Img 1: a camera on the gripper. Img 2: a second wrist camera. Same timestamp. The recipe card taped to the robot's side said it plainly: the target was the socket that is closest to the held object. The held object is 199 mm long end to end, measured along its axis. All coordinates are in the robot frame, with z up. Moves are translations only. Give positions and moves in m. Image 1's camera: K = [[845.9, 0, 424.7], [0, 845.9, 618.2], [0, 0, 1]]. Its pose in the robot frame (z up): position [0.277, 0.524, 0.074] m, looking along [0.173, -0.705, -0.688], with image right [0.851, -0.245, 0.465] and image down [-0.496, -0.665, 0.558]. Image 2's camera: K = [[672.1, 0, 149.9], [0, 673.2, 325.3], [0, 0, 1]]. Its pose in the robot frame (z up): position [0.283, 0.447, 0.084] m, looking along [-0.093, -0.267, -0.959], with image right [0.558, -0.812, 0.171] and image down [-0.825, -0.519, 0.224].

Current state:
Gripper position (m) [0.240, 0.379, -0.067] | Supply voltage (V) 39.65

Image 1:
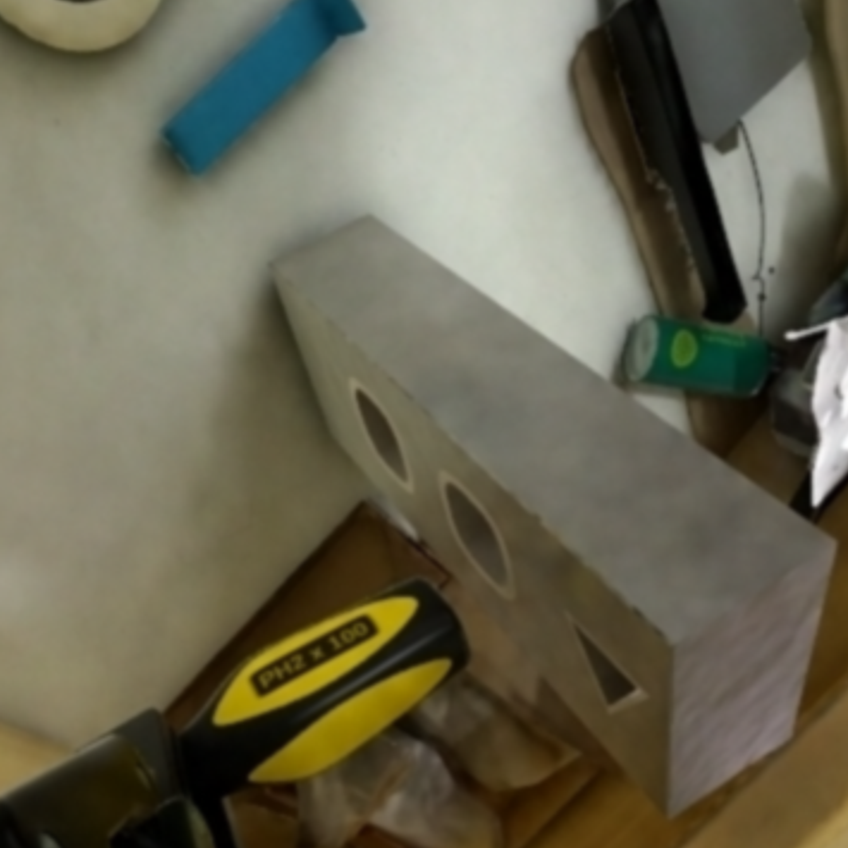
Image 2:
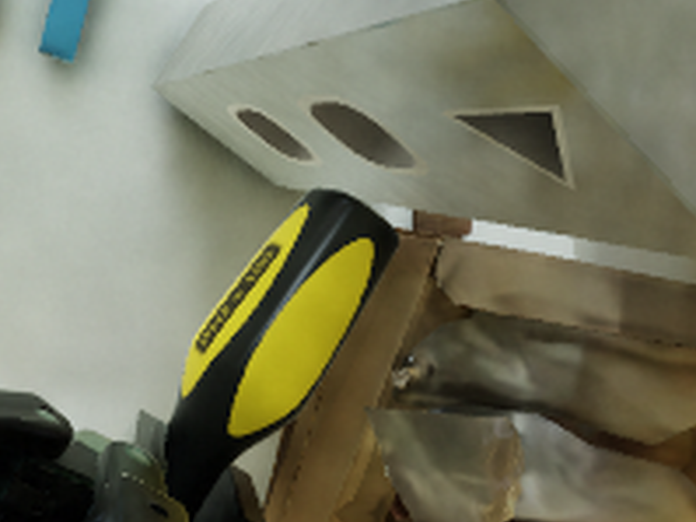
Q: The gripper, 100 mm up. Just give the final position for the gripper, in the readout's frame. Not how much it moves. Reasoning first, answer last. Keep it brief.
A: Now at [0.240, 0.379, -0.067]
Move by [0.000, 0.000, 0.100]
x: 0.240 + 0.000 = 0.240
y: 0.379 + 0.000 = 0.379
z: -0.067 + 0.100 = 0.033
Final answer: [0.240, 0.379, 0.033]

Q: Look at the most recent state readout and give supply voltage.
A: 39.65 V
